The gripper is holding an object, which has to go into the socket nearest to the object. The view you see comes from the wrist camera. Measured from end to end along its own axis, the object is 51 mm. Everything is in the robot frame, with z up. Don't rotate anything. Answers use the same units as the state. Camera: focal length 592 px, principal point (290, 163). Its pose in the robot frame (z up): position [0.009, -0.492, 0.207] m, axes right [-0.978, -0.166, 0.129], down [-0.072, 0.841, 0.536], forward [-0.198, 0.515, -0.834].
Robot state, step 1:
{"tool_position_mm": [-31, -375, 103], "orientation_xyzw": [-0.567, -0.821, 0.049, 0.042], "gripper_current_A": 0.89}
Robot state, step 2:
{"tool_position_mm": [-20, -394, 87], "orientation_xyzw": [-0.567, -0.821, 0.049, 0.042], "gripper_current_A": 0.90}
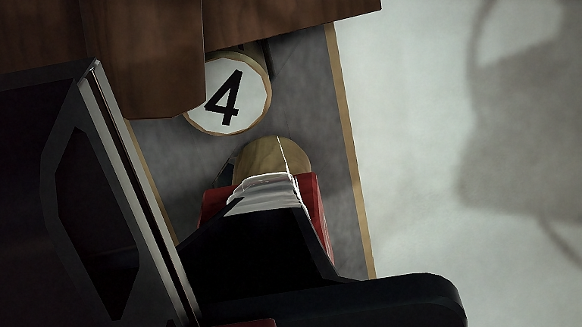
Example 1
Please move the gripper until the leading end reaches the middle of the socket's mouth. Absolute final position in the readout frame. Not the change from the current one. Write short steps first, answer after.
Now at [-20, -394, 87]
Move by [3, 12, -2]
x: -20 + 3 = -17
y: -394 + 12 = -382
z: 87 - 2 = 85
=> [-17, -382, 85]
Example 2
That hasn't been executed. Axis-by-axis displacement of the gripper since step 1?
[11, -19, -16]
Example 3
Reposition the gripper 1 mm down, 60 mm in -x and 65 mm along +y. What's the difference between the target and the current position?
[-60, 65, -1]
